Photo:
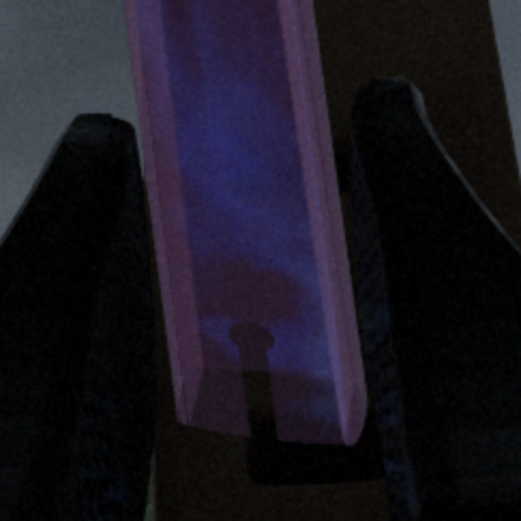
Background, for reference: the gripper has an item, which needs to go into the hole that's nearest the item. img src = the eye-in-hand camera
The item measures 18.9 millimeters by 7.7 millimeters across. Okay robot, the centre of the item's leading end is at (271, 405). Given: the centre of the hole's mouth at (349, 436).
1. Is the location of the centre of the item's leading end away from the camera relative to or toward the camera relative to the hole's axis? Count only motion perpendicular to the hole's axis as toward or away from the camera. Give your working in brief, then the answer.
Leading end at (271, 405), hole at (349, 436)
Gap along the axis ≈ 2.5 mm
Pushed straight in, it lands at (273, 417)
Its miss has a component of 27.8 px away from the camera
Scale that way ≈ 9.1 px/mm
Offset = 27.8 / 9.1 = 3.1 mm
Final answer: away
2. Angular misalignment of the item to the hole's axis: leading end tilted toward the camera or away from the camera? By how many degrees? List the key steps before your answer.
If it were straight, the item would be seen about 27° from end-on
It's seen about 33° from end-on
Its back end leans 33 - 27 = 6° away from the camera, so its leading end points toward the camera
Final answer: toward, 6°
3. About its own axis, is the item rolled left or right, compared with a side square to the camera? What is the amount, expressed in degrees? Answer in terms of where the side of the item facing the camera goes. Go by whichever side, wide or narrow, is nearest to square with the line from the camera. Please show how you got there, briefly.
Across its leading end, its midline runs from (180, 394) to (365, 417)
Square to the camera, that would run from (178, 418) to (365, 393)
So it's rolled about 17° left
Final answer: left, 17°
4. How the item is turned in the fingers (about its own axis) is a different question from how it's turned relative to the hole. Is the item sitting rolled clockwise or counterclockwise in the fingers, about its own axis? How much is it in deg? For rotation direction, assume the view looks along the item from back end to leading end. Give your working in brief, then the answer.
Across its leading end, its midline runs from (180, 394) to (365, 417)
Square in the fingers, that would run from (178, 412) to (366, 398)
So it's rolled about 13° clockwise
Final answer: clockwise, 13°
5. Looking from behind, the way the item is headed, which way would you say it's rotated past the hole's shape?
Clockwise.
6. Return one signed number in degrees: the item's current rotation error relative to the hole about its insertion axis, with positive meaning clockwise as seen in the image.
14
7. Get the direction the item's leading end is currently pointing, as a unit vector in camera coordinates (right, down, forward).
[0.08, 0.69, 0.72]
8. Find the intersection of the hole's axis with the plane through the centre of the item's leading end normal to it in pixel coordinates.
(348, 424)
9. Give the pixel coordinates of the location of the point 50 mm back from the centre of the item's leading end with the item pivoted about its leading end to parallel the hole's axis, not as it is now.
(227, 116)
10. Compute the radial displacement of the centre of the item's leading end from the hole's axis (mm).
7.9 mm
